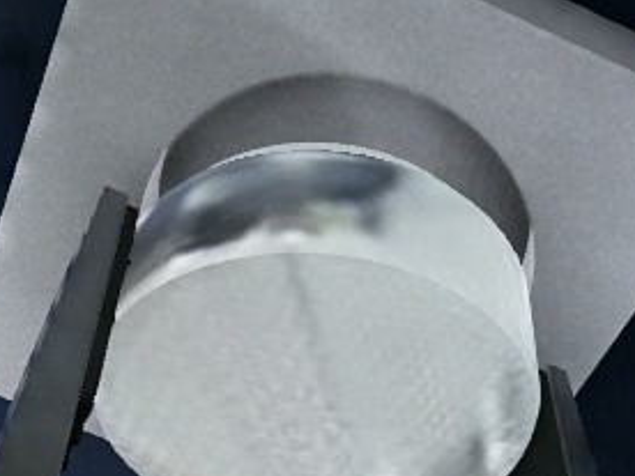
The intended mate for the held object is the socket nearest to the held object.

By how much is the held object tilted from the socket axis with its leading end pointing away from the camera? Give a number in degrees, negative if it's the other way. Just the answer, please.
-12.5

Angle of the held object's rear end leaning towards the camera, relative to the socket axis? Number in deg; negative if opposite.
-12.5

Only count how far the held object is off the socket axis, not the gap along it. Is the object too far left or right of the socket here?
left

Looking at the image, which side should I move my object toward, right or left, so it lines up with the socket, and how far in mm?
Right, 1 mm
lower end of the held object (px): [320, 284]
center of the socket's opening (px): [332, 262]
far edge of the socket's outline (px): [298, 415]
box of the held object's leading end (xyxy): [145, 142, 498, 398]
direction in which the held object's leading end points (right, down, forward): [0.07, -0.71, 0.70]
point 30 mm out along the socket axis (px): [312, 354]
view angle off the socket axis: 30.2°
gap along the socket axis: 8 mm
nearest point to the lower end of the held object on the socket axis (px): [327, 285]
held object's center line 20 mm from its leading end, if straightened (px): [306, 347]
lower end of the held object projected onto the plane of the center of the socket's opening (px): [325, 261]
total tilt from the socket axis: 13.6°
